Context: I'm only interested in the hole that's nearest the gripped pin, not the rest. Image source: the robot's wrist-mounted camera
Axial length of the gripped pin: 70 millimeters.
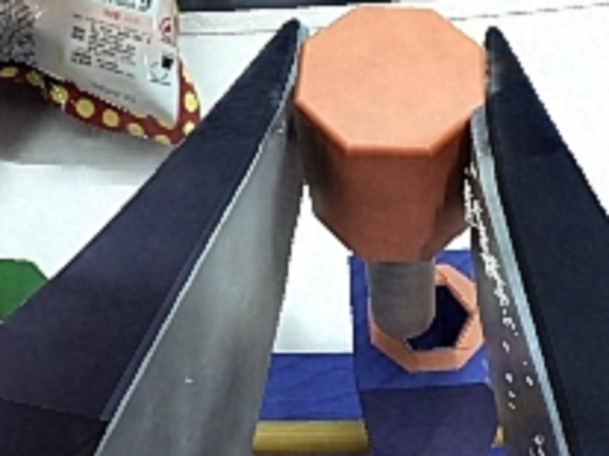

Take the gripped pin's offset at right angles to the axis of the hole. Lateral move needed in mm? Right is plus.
4.2 mm
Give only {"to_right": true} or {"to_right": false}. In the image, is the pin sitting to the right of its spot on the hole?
{"to_right": false}
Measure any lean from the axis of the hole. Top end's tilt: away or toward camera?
away
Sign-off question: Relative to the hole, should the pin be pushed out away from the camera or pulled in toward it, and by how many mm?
Out away from the camera, 2.5 mm
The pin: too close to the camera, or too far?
Too close
